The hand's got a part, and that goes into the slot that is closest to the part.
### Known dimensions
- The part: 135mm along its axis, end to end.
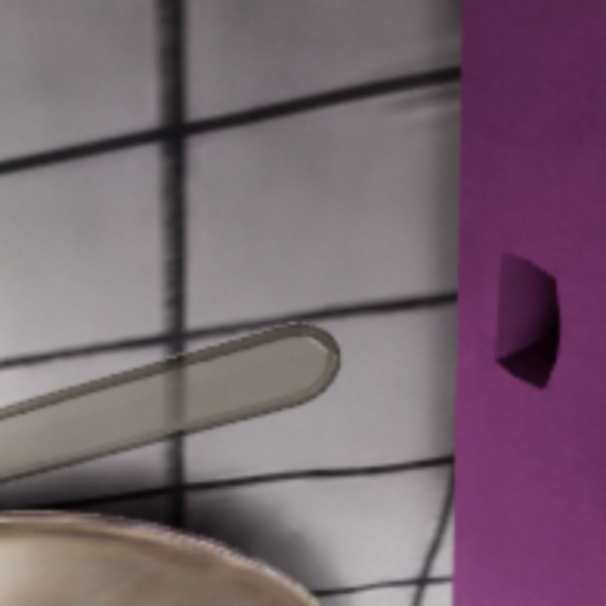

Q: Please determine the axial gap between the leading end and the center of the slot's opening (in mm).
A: 15

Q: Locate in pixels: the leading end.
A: (342, 353)

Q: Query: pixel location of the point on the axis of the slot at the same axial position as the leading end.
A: (370, 400)

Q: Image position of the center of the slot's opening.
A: (527, 325)

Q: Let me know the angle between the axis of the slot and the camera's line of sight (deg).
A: 58.2

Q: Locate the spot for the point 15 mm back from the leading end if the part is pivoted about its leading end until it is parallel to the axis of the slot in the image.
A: (191, 426)

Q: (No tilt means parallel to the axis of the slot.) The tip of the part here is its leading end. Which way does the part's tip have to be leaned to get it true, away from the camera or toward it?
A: Away

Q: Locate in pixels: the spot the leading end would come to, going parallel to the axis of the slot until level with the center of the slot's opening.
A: (496, 278)

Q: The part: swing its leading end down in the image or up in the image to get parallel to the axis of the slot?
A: up

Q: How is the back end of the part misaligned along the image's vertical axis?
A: Tilted up

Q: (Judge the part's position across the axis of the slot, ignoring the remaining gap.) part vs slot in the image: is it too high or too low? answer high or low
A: high

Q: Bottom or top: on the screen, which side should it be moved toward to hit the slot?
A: bottom
